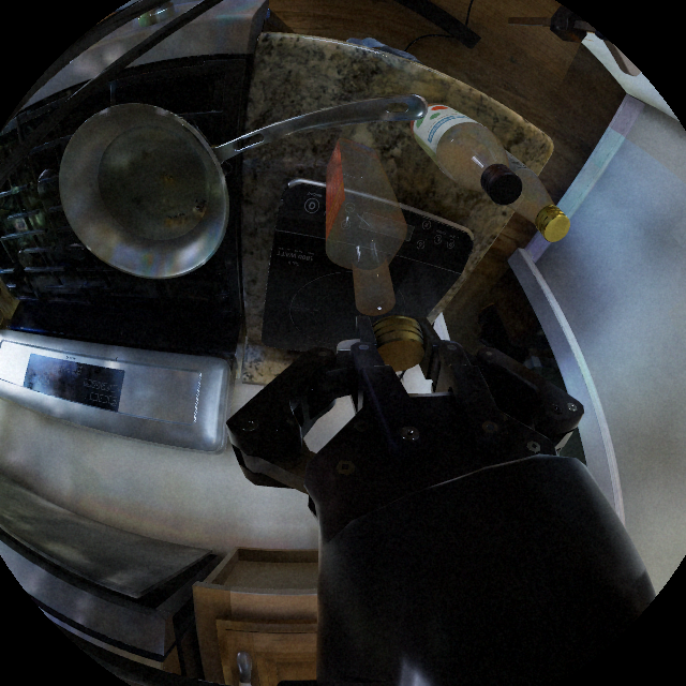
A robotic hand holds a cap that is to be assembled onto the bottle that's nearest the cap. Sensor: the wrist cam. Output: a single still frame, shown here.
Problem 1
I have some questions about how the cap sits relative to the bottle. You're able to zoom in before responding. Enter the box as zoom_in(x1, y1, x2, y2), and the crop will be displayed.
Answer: zoom_in(340, 290, 450, 400)
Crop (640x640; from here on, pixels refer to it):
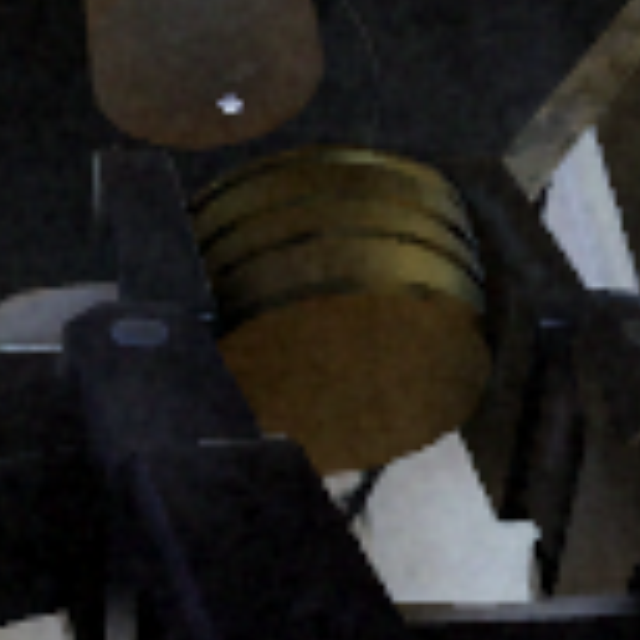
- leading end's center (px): (316, 252)
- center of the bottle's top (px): (208, 75)
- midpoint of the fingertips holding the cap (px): (293, 239)
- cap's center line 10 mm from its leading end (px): (329, 334)
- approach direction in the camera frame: [-0.04, -0.84, 0.54]
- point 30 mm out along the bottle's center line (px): (242, 317)
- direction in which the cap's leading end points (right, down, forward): [-0.01, -0.79, 0.62]
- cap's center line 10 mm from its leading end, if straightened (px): (330, 340)
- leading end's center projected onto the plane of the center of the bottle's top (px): (285, 77)
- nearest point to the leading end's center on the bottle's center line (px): (233, 252)
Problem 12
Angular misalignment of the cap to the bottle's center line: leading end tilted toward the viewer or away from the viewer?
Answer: away
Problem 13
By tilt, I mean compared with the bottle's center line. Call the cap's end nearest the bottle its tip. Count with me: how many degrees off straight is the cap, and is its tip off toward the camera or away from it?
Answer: 6 degrees, away from the camera.
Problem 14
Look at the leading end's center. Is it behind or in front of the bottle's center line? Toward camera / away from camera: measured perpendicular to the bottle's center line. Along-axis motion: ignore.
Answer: behind
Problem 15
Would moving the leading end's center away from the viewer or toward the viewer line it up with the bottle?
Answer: toward
